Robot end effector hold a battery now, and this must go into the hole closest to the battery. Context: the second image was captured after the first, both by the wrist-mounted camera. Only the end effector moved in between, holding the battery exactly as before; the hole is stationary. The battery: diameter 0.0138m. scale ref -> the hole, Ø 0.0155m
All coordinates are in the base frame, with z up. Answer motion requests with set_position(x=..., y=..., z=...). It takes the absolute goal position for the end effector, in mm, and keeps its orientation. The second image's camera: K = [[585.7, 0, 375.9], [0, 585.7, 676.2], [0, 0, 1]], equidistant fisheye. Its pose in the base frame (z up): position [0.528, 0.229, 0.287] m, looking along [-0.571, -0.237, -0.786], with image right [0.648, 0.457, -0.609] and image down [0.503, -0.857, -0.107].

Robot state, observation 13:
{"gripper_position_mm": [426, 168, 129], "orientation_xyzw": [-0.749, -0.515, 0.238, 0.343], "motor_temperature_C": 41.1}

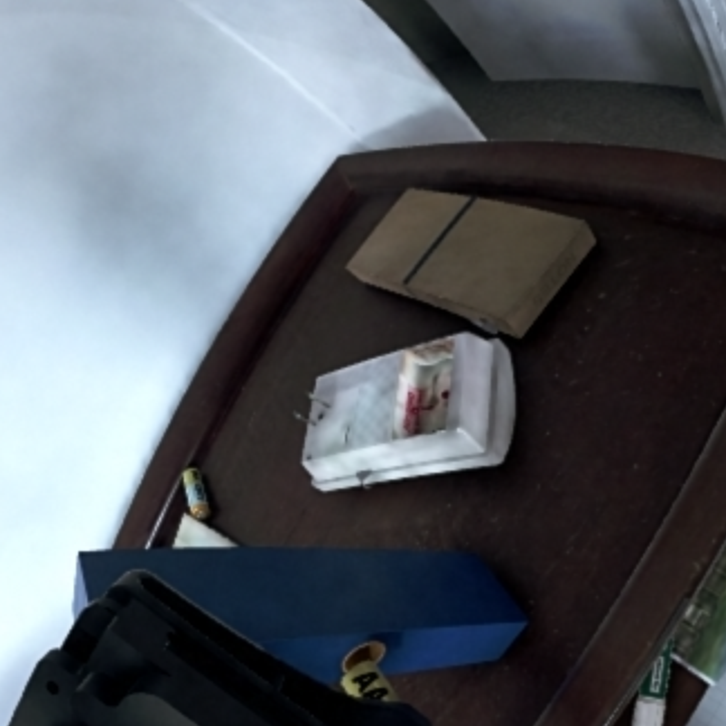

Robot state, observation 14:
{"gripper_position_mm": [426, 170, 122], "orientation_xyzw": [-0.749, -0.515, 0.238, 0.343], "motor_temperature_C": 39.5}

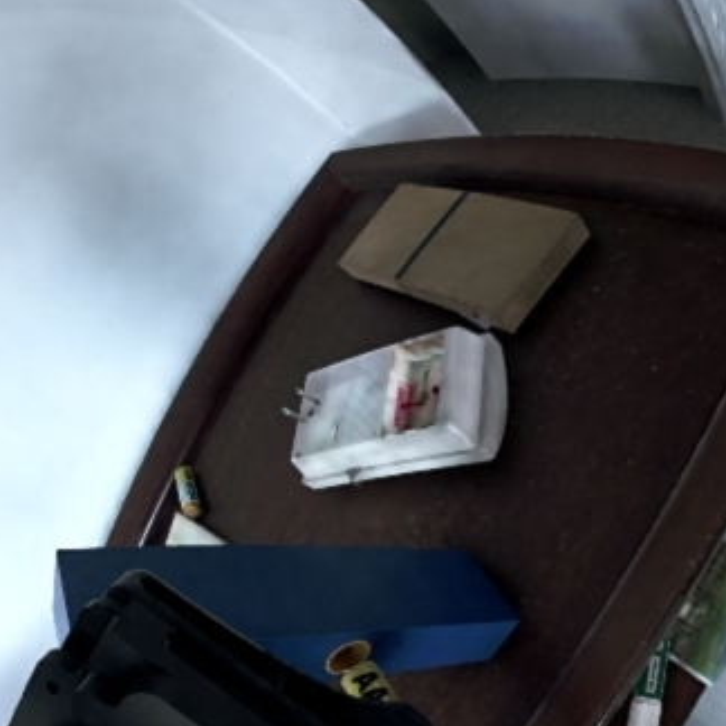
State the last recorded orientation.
[-0.749, -0.515, 0.238, 0.343]
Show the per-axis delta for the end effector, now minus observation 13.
[0, 2, -7]
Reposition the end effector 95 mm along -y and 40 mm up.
set_position(x=426, y=75, z=162)
